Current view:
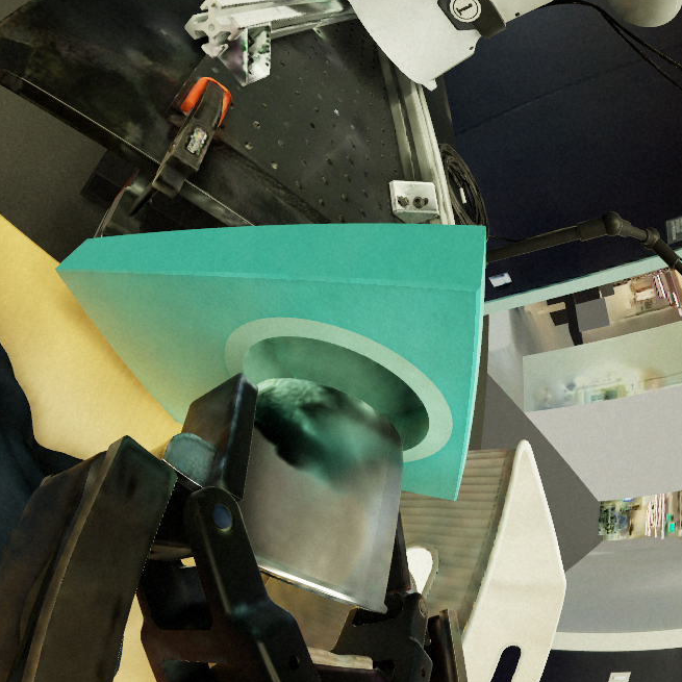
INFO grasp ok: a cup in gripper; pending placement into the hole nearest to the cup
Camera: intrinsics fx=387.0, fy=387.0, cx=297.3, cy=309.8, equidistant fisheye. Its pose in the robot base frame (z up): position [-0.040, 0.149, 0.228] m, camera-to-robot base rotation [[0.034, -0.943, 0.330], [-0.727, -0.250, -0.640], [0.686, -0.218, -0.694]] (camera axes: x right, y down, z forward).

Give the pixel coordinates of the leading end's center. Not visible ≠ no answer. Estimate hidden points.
(324, 423)

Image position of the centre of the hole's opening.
(331, 405)

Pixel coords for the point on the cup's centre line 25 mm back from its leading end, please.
(298, 486)

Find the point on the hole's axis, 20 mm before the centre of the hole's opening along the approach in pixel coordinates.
(308, 455)

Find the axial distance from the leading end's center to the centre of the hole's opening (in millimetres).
2.9 mm

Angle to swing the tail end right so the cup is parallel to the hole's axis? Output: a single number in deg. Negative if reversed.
-1

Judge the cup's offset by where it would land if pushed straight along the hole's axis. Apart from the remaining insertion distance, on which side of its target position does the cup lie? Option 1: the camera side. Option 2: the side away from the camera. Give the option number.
2

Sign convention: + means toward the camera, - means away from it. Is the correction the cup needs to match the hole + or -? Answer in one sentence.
The correction is +.

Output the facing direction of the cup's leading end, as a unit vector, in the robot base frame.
[0.87, -0.50, -0.01]

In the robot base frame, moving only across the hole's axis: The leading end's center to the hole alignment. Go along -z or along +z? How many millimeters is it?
+z, 6.8 mm

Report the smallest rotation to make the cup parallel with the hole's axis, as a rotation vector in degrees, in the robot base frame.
[0, -1, -1]
